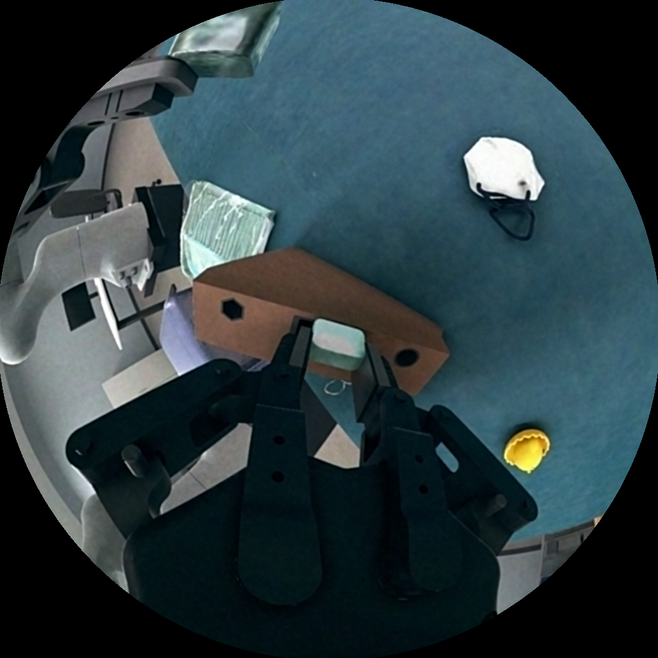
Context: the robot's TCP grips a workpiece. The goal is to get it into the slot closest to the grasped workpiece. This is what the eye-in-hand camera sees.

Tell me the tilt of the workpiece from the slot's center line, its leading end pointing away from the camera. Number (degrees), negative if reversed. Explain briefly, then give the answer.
If it were straight, the workpiece would be seen about 37° from end-on
It's seen about 36° from end-on
Its tail end leans 37 - 36 = 1° toward the camera, so its leading end points away from the camera
Answer: 1
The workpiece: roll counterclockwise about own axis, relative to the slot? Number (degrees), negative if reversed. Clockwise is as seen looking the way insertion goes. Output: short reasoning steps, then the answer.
Across its leading end, its midline runs from (314, 324) to (360, 337)
Matched to the slot, that would run from (314, 324) to (360, 338)
So it's rolled about 1° counterclockwise
Answer: 1
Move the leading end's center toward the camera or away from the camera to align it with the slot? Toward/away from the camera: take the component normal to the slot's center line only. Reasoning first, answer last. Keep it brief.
Leading end at (337, 331), slot at (323, 335)
Gap along the axis ≈ 3.6 mm
Pushed straight in, it lands at (337, 327)
Its miss has a component of 9.1 px toward the camera
Scale that way ≈ 1.45 px/mm
Offset = 9.1 / 1.45 = 6.3 mm
Answer: away
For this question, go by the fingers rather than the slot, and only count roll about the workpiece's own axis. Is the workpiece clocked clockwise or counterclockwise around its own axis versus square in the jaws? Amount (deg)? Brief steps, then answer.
Across its leading end, its midline runs from (314, 324) to (360, 337)
Square in the fingers, that would run from (314, 325) to (360, 337)
So it's rolled about 1° clockwise
Answer: clockwise, 1°
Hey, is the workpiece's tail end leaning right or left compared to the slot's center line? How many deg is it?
left, 2°
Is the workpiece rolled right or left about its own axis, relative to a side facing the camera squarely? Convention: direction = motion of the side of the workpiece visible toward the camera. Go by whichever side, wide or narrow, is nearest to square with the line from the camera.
right
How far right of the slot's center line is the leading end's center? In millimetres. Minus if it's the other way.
7.5
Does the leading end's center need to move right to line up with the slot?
no
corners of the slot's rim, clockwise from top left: (299, 318), (353, 333), (345, 351), (294, 337)
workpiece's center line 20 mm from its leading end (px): (335, 356)
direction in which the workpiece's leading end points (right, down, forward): [0.07, -0.57, 0.82]
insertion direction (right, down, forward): [0.05, -0.59, 0.81]
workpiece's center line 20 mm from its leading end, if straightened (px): (336, 357)
